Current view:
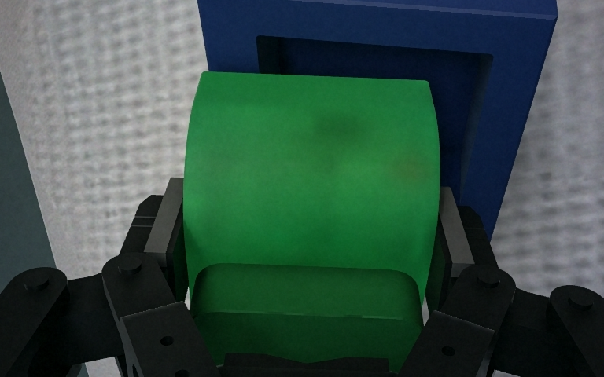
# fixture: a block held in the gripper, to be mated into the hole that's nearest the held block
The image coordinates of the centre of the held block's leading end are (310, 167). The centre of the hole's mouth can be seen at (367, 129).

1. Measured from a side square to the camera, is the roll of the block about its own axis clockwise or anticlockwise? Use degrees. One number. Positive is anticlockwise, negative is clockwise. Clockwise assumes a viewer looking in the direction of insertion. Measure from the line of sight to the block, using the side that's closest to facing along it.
-1

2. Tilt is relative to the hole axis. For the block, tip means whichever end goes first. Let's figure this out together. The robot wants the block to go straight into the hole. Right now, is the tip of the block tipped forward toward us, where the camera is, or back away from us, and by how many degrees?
Back away from us, 13 degrees.

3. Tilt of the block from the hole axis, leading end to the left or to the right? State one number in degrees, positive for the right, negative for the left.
-7

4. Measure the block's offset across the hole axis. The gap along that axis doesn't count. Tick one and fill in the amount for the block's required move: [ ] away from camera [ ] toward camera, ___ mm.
Toward camera, 6.5 mm

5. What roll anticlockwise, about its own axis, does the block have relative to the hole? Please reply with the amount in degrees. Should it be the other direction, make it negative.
-2

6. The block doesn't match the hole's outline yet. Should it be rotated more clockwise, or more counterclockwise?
It should be rotated more counterclockwise.
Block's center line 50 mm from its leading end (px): (307, 290)
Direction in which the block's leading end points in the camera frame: [0.02, -0.61, 0.79]
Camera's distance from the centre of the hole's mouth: 21.3 cm
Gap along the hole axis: 13.6 mm
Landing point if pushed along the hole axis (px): (317, 135)
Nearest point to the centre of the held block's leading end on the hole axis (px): (362, 162)
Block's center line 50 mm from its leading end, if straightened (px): (279, 313)
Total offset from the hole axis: 16.1 mm
